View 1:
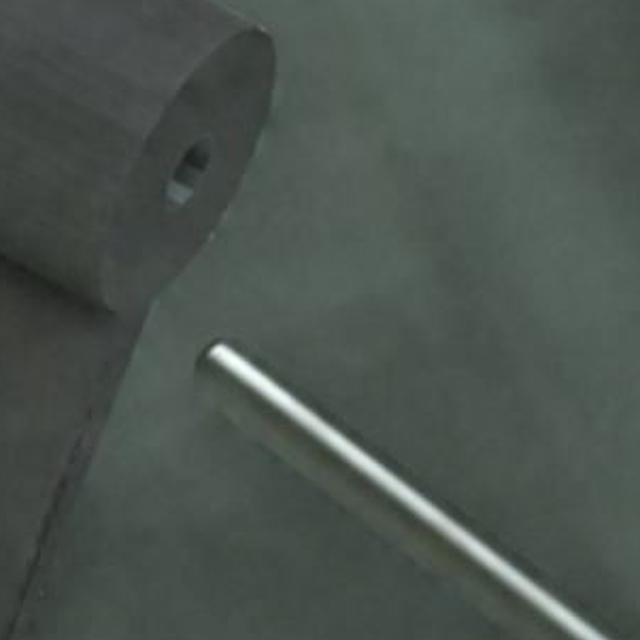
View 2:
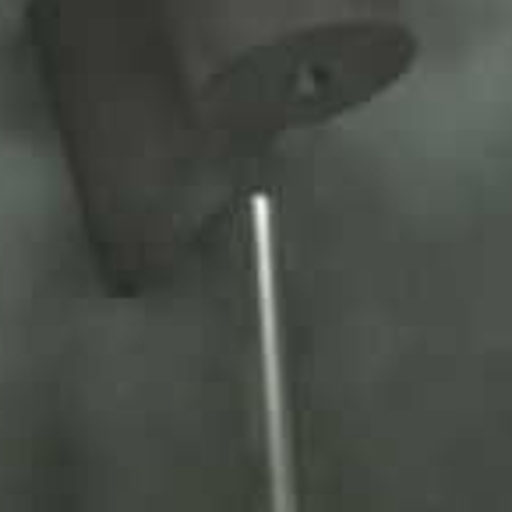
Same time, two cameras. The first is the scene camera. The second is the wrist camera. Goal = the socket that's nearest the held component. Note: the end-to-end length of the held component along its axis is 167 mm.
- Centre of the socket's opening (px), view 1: (189, 172)
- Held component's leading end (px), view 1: (208, 359)
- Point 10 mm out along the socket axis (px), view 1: (311, 238)
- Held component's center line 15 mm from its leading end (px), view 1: (365, 479)
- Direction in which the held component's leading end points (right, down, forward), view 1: [-0.74, -0.56, 0.37]
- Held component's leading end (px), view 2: (258, 198)
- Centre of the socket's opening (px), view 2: (305, 80)
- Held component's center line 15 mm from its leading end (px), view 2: (269, 343)
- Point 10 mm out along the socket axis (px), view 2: (336, 175)
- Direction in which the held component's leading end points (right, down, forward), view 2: [-0.10, -0.96, 0.28]
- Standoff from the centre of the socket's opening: 7.1 mm
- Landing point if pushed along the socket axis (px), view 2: (237, 132)
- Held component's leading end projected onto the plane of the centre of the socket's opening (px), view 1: (121, 311)
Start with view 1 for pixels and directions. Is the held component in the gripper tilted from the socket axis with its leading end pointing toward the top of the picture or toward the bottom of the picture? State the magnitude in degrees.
Up, 7°
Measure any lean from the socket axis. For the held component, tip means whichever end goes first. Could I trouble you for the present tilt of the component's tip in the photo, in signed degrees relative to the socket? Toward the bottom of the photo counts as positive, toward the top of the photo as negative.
-7°
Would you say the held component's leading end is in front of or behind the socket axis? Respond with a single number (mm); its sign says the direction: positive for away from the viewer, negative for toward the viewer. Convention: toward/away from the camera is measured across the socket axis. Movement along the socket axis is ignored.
+1.5
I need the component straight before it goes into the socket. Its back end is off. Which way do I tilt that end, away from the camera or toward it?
Away from the camera.
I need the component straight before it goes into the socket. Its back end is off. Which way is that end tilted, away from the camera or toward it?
Toward the camera.
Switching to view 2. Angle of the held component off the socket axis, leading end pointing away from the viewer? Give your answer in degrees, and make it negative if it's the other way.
+4
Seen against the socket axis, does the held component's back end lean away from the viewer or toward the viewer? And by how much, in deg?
Toward, 4°
